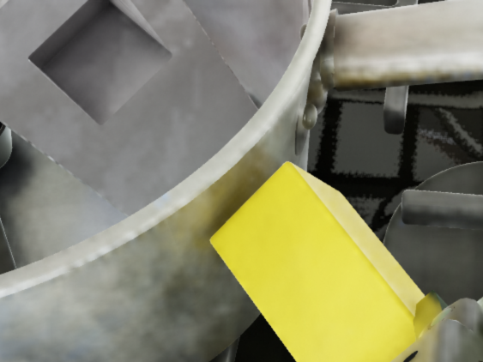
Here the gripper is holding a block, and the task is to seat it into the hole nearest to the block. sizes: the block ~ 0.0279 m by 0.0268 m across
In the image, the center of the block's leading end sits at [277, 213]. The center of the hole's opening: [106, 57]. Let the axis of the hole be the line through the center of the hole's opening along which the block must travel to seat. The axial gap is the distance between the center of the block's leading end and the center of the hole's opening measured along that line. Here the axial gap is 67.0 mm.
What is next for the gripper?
Tilt the block's tail end 10° up in the image, pivoting on its leading end. Twist it 14° clockwise, as seen from its tail end. Shift the block 6.3 mm closer to the camera. Then slide it straight in.
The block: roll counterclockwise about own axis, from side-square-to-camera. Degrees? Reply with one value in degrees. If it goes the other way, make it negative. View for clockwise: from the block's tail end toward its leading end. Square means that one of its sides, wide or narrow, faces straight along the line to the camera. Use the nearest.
16
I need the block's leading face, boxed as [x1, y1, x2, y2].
[206, 157, 340, 260]
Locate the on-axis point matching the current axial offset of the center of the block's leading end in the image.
[268, 201]
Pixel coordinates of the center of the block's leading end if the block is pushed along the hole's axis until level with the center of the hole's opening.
[119, 72]
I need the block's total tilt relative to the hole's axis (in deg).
10°
